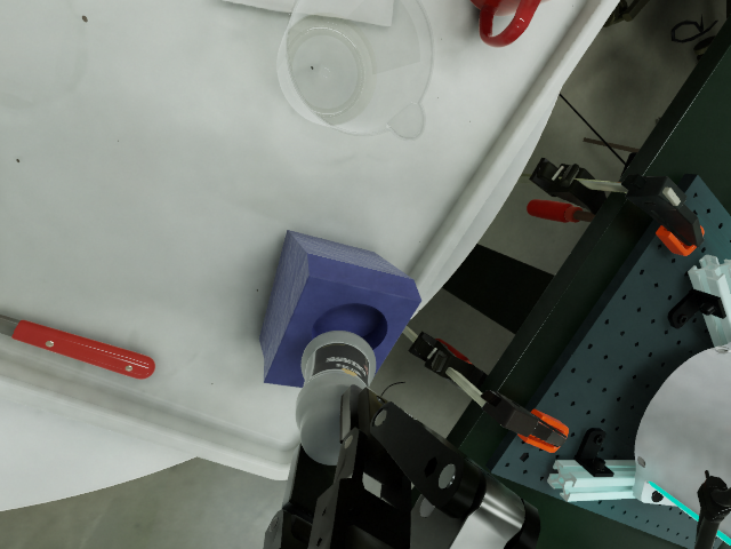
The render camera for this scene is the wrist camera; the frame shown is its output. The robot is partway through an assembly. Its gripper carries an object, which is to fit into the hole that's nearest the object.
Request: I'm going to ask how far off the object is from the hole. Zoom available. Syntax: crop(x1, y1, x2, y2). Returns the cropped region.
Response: crop(210, 220, 480, 490)
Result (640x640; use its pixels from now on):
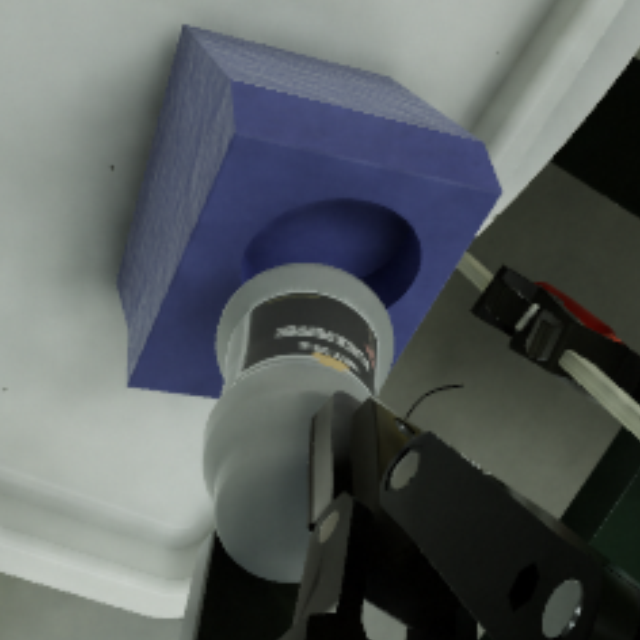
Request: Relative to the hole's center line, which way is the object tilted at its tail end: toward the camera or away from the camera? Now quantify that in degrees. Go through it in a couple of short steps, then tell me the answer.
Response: If it were straight, the object would be seen about 50° from end-on
It's seen about 28° from end-on
Its tail end leans 50 - 28 = 22° toward the camera, so its leading end points away from the camera
Answer: toward, 22 degrees
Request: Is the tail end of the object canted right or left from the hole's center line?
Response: left
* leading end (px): (305, 342)
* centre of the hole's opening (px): (332, 266)
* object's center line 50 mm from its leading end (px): (294, 461)
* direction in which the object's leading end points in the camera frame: [-0.02, -0.29, 0.96]
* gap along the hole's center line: 24.3 mm
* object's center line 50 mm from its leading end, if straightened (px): (330, 524)
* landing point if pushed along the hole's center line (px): (295, 271)
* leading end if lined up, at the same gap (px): (344, 336)
